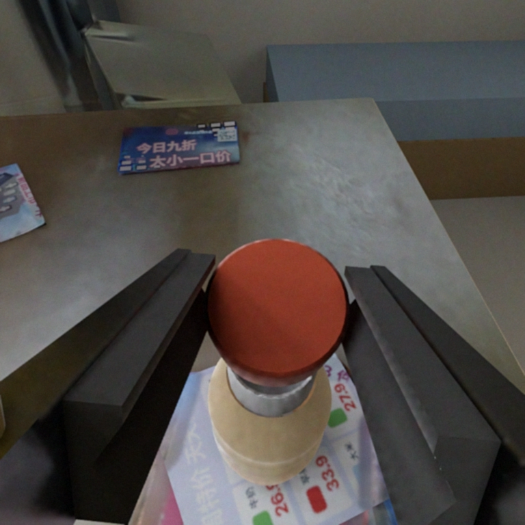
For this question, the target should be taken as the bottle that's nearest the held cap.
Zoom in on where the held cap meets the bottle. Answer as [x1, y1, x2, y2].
[150, 230, 370, 450]
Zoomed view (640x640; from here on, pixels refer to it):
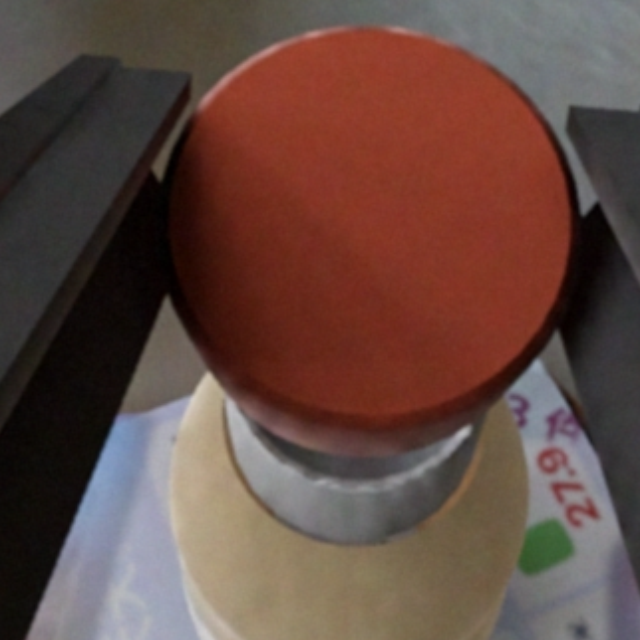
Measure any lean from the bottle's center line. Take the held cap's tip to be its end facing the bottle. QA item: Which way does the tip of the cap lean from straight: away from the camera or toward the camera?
The tip leans 14° away from the camera.
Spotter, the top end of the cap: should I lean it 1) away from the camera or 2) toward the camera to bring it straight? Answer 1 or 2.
1
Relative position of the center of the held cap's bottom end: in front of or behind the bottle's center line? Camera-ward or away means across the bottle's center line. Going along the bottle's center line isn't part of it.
in front
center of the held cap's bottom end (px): [363, 265]
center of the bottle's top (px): [358, 358]
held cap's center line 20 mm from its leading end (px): [369, 207]
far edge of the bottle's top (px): [367, 239]
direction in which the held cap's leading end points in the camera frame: [0.00, 0.42, 0.91]
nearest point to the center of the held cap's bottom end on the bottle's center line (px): [367, 249]
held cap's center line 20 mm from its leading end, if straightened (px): [371, 160]
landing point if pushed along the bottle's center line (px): [355, 372]
